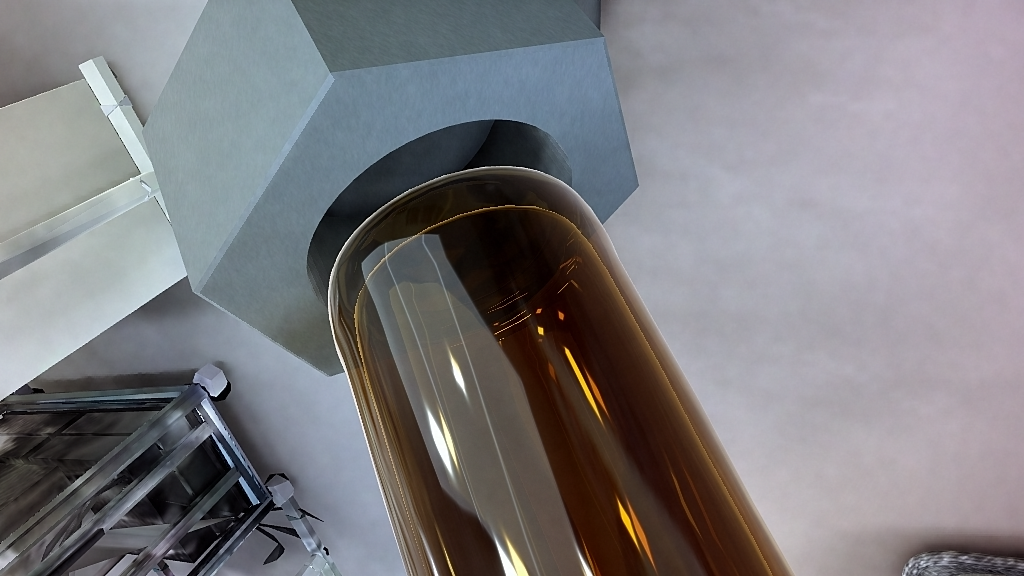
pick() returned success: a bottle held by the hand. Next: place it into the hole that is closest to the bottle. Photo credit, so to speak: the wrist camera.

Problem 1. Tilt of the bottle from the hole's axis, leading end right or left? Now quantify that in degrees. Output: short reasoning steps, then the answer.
Leading end at (457, 251)
50 mm back along its center line: (557, 488)
If it were straight, that would be at (584, 475)
The difference has a component of 30.2 px left
At about 6.21 px/mm, that's 30.2 / 6.21 = 4.9 mm
Its rear end leans asin(4.9 / 50) = 6° that way, so its leading end points right
Answer: 6° right
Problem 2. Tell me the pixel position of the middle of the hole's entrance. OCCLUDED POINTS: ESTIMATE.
(447, 233)
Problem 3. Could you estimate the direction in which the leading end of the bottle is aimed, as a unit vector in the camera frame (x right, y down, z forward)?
[-0.36, -0.79, 0.50]
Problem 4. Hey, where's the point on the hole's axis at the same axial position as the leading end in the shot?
(457, 252)
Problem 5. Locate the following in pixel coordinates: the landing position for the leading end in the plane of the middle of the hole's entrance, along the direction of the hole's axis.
(446, 233)
